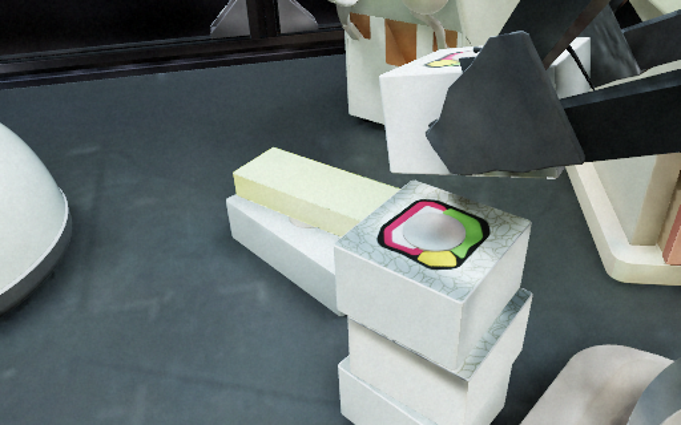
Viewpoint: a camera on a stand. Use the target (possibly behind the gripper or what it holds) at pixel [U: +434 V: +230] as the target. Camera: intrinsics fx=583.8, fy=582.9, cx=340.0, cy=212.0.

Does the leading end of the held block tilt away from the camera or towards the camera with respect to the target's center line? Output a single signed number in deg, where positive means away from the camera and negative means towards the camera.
-12
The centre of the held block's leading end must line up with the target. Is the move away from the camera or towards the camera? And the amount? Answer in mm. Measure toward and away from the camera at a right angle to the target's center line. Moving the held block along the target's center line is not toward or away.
8 mm towards
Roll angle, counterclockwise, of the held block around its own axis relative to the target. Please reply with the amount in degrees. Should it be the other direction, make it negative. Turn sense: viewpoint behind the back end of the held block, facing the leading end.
8
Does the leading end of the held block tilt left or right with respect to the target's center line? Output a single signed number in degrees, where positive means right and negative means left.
9
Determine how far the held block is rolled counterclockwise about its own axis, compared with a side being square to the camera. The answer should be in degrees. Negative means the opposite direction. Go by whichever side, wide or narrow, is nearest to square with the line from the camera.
-18
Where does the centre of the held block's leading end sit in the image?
[492, 153]
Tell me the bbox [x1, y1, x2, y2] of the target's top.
[330, 176, 534, 302]
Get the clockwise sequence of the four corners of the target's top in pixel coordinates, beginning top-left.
[330, 242], [412, 176], [534, 218], [463, 302]
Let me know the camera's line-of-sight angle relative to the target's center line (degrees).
53
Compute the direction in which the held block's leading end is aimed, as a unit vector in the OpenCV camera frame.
[0.15, 0.92, 0.35]
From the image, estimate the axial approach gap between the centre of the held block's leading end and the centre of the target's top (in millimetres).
19
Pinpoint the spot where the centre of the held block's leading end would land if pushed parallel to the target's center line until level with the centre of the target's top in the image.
[484, 217]
